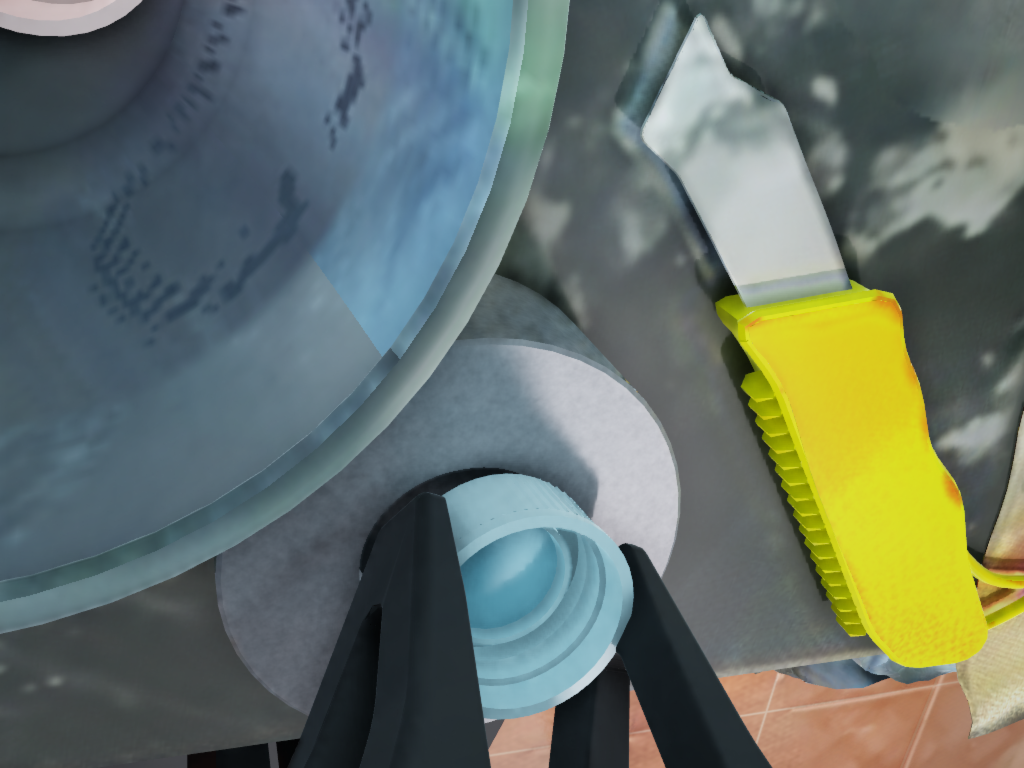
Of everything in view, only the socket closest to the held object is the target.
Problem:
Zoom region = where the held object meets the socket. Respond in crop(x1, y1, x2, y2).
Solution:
crop(230, 328, 670, 768)
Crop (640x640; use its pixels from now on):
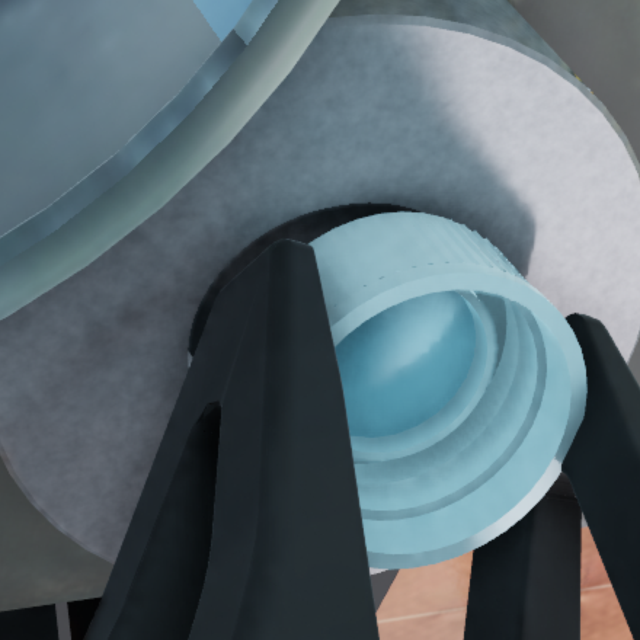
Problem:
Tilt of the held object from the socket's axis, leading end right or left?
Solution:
left
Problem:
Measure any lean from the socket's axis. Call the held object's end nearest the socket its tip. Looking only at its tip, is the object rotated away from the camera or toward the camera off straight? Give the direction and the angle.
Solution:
Away from the camera, 6°
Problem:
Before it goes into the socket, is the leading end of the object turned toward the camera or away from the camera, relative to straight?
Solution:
away
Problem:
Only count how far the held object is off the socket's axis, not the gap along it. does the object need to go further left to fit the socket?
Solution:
yes
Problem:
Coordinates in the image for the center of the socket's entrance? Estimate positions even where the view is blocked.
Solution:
(342, 335)
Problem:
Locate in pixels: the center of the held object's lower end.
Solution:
(379, 341)
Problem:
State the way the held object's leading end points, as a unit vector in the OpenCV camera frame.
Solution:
[-0.34, -0.32, 0.88]
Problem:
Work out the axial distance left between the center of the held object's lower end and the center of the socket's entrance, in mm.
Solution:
3.2 mm
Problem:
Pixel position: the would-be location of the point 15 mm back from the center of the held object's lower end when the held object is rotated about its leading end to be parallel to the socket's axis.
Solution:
(424, 437)
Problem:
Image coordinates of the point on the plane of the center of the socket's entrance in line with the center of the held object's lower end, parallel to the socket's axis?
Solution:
(371, 322)
